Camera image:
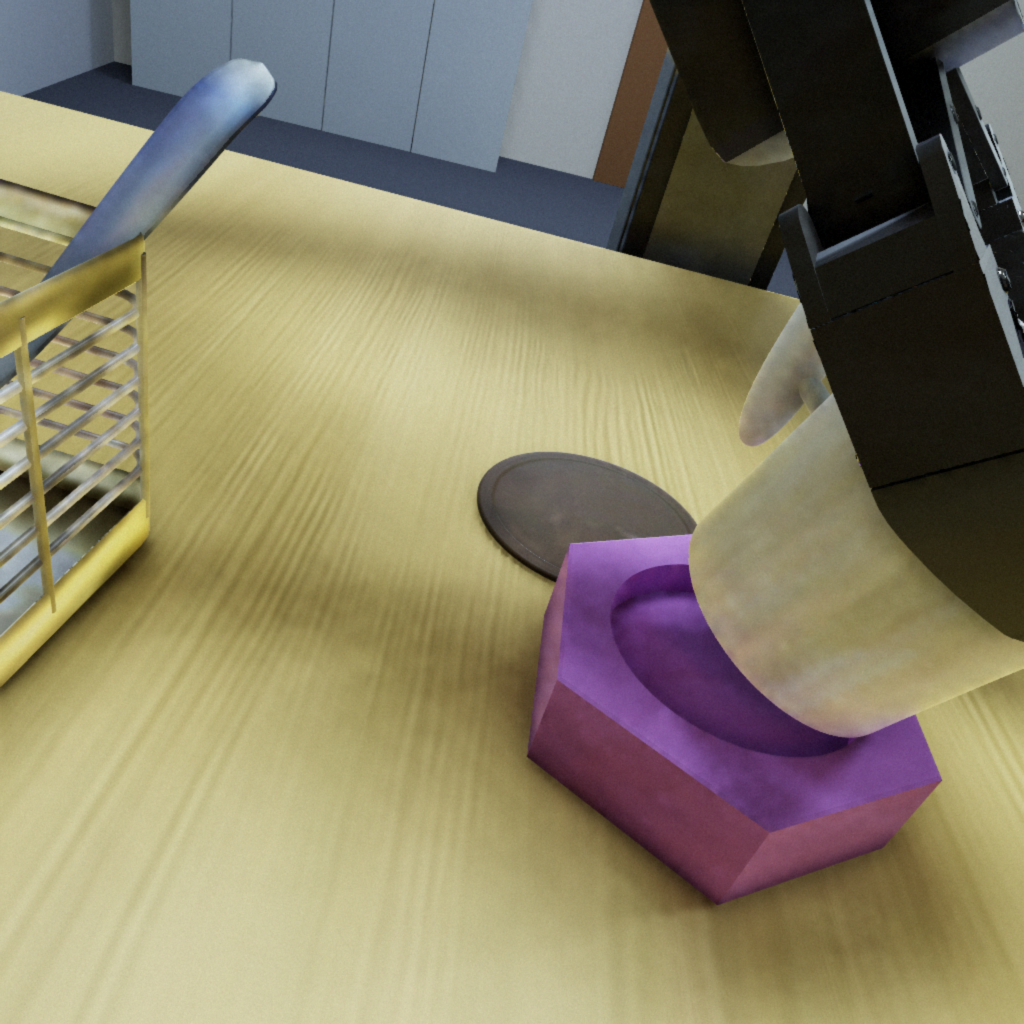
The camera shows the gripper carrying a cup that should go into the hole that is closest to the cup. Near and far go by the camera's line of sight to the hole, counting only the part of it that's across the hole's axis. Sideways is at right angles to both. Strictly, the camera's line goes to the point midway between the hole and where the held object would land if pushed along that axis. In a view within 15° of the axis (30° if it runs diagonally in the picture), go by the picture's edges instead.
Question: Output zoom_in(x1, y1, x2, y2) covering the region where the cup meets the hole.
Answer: zoom_in(444, 380, 1024, 960)
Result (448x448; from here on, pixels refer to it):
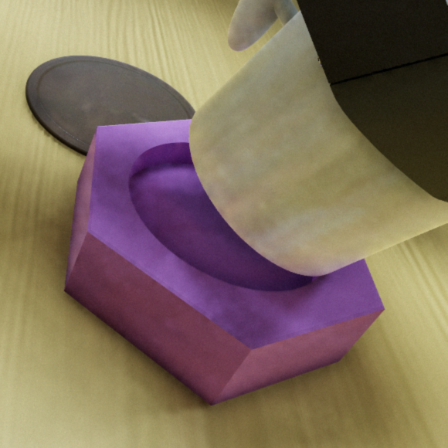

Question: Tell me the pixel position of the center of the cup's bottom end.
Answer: (266, 183)

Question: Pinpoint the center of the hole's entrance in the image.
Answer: (227, 207)

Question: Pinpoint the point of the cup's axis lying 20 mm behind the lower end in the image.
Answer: (306, 156)

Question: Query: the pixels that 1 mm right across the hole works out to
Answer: 2.7

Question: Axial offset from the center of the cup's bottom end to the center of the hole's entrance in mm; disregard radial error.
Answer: 13 mm

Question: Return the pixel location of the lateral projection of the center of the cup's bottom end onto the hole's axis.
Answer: (241, 183)

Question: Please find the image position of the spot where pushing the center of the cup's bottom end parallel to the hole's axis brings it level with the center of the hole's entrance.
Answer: (252, 207)

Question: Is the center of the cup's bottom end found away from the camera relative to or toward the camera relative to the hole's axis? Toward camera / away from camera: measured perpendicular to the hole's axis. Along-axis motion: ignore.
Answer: Away

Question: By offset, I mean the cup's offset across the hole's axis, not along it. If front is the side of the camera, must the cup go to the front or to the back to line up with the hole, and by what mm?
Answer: To the front, 8 mm.

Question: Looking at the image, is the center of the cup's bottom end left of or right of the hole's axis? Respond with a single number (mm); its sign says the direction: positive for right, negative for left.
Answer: +8

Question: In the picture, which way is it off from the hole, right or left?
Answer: right

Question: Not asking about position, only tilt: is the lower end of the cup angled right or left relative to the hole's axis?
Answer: Left

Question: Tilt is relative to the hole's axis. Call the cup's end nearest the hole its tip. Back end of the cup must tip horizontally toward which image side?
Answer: Left
